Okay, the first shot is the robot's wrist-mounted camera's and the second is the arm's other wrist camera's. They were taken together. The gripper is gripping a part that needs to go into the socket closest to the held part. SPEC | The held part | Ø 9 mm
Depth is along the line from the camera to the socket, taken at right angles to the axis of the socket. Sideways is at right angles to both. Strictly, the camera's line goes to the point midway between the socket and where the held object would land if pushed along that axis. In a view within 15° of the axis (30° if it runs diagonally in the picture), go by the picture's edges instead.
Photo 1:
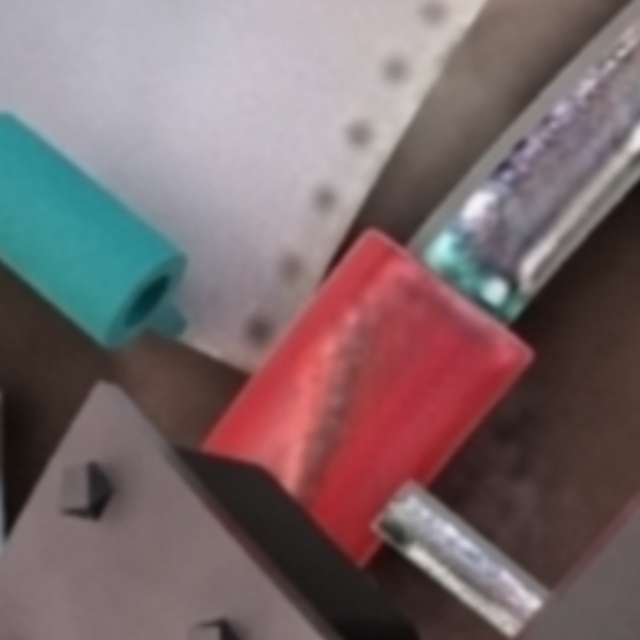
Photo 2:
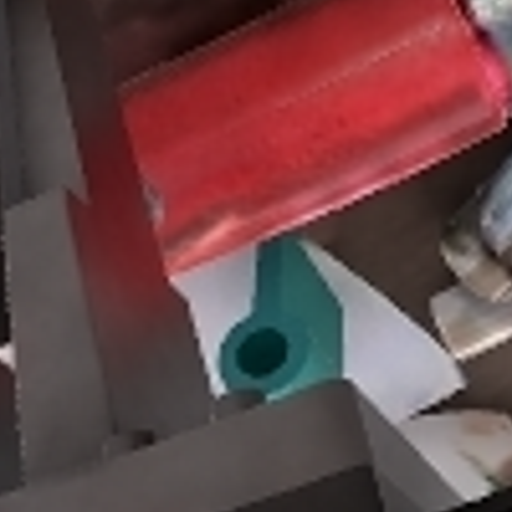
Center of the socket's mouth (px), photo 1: (147, 301)
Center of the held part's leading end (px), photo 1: (389, 502)
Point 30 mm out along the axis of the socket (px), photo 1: (295, 424)
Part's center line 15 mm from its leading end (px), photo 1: (469, 566)
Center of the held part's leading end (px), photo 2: (138, 217)
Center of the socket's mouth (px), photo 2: (262, 352)
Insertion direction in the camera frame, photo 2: [0.49, 0.64, 0.60]
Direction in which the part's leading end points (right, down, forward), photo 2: [0.50, 0.64, 0.58]
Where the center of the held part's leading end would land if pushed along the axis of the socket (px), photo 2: (261, 363)
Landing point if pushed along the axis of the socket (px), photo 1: (144, 298)
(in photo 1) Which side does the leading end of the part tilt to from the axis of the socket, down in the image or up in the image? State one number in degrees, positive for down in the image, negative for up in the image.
1
